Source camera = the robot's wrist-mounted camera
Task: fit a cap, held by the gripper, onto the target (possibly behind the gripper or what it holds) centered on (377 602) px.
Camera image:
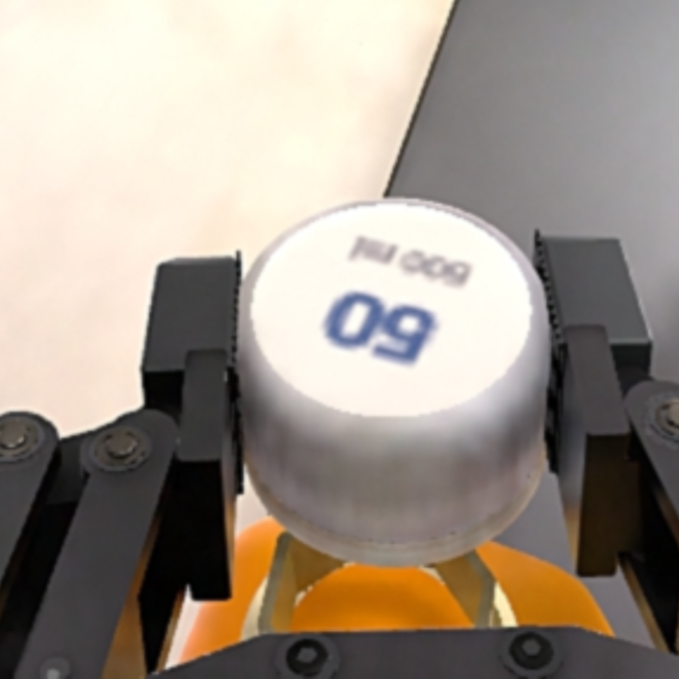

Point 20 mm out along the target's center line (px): x=373, y=533
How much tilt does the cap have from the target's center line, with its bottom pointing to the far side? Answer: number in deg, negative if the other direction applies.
-13
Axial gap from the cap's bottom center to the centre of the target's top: 16 mm
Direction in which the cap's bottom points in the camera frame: [0.04, 0.79, 0.61]
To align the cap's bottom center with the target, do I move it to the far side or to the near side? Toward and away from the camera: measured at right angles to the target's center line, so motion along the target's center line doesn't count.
Near side
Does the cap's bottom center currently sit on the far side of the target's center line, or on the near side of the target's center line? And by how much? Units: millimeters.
12 mm to the far side
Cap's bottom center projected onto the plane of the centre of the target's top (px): x=395, y=494
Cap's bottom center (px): x=393, y=434
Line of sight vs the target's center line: 19°
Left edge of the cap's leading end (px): x=242, y=438
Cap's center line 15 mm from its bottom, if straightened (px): x=392, y=370
